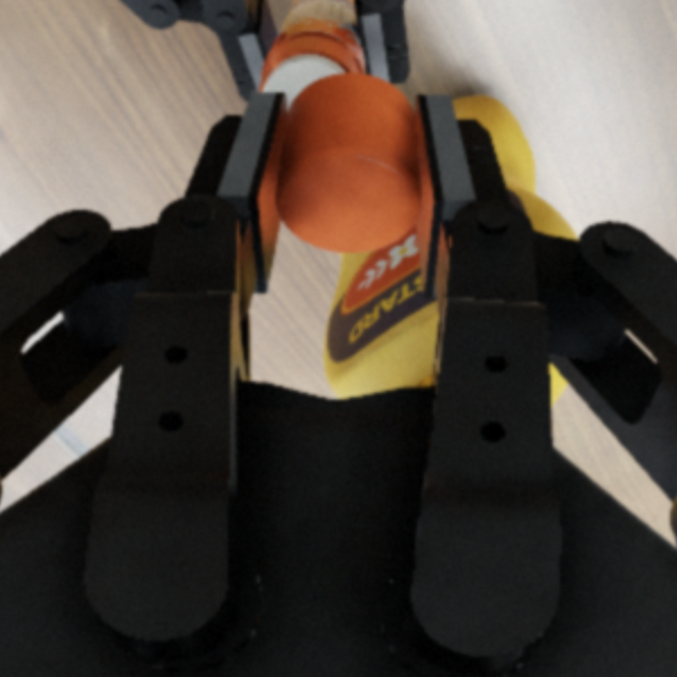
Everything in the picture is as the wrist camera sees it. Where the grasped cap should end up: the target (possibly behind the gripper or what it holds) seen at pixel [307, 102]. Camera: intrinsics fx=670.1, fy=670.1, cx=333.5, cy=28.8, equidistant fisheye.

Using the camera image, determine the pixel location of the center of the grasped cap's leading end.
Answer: (350, 126)
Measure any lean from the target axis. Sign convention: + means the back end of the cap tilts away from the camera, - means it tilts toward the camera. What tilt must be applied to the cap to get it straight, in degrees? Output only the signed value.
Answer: -16.5
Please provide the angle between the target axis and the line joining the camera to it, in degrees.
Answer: 19.9°
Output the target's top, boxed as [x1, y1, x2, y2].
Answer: [261, 57, 354, 145]
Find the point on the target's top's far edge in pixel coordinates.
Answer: (301, 145)
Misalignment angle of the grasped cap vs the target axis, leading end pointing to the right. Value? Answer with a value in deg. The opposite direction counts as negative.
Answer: -2.8
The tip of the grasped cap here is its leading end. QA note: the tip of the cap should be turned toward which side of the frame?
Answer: Right
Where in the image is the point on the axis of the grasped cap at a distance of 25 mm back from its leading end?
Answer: (348, 210)
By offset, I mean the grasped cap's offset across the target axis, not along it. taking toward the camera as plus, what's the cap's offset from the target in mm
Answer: +3 mm
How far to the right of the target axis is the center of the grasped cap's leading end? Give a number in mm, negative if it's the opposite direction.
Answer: 11
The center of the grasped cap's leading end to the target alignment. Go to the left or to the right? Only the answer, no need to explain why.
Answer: left
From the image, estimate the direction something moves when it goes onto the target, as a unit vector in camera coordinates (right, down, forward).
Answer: [0.05, -0.23, 0.97]
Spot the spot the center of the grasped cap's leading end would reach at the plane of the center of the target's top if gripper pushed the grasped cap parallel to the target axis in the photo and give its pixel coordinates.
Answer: (352, 96)
